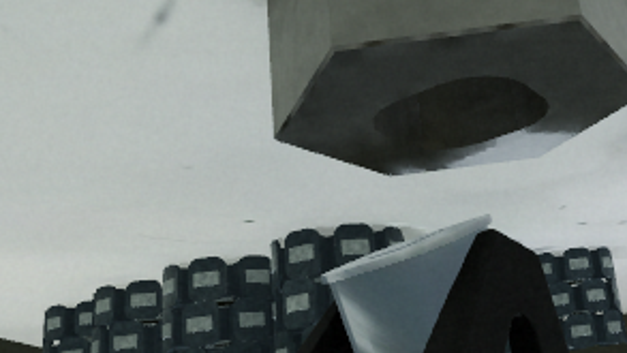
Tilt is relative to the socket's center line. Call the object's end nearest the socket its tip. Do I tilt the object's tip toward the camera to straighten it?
No.

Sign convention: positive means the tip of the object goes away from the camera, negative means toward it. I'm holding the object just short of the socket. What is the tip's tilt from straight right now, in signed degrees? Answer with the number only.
-15

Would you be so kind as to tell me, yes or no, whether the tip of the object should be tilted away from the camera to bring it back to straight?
Yes

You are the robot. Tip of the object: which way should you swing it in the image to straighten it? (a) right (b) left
a

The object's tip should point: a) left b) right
b

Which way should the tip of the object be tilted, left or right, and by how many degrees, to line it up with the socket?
Right, 13 degrees

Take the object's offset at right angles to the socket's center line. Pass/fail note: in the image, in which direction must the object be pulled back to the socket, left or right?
Right

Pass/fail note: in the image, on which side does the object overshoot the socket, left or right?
Left

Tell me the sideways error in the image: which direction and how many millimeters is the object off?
Left, 13.9 mm
